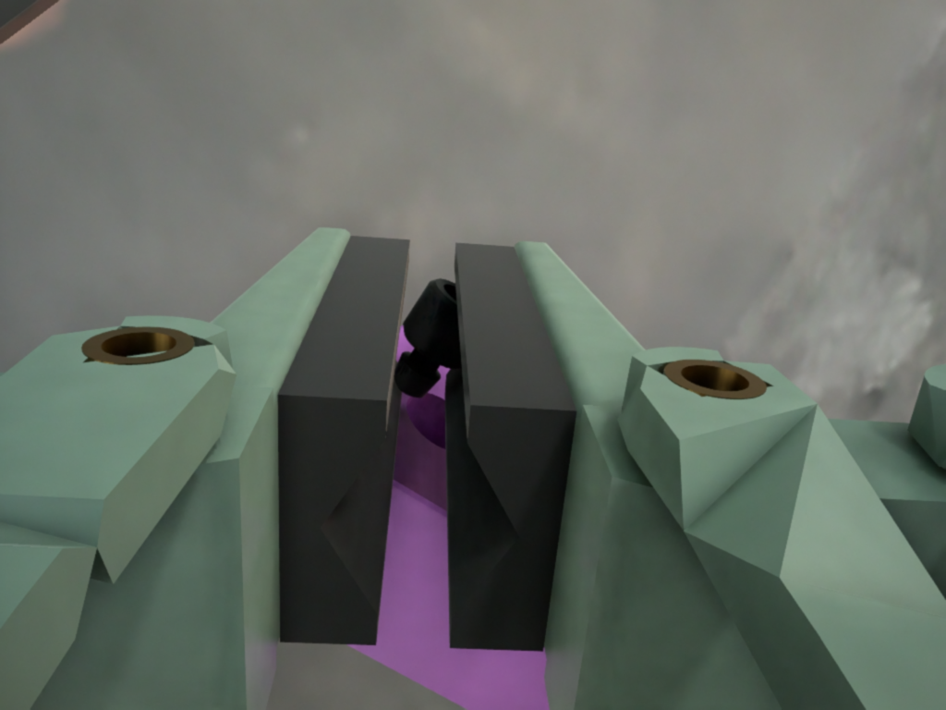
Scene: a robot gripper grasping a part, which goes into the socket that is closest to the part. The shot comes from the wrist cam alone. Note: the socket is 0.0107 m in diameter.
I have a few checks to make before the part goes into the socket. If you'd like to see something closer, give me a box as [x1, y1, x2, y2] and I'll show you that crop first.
[230, 180, 540, 490]
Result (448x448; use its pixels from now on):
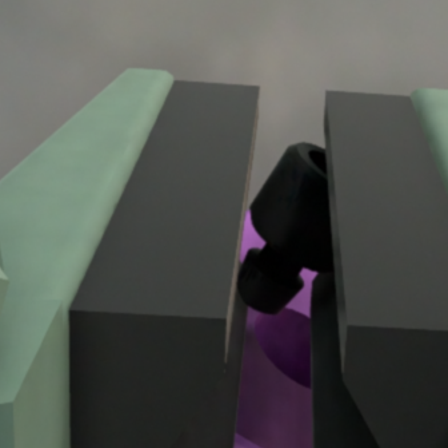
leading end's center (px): (254, 300)
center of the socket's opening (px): (303, 348)
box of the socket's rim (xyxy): [254, 306, 350, 392]
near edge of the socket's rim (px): (284, 374)
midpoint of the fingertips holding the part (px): (285, 209)
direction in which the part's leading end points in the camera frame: [-0.54, 0.78, 0.30]
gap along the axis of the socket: 3 mm
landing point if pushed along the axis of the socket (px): (236, 324)
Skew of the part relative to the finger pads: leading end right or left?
left
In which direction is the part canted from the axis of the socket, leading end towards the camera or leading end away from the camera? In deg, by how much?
towards, 9°
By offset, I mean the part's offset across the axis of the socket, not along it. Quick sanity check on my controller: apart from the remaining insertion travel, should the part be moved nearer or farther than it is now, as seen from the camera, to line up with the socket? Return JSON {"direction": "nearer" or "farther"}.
{"direction": "farther"}
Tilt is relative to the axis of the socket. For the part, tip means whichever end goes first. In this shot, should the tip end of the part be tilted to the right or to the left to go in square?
It should be tilted to the left.
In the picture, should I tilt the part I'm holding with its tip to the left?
Yes
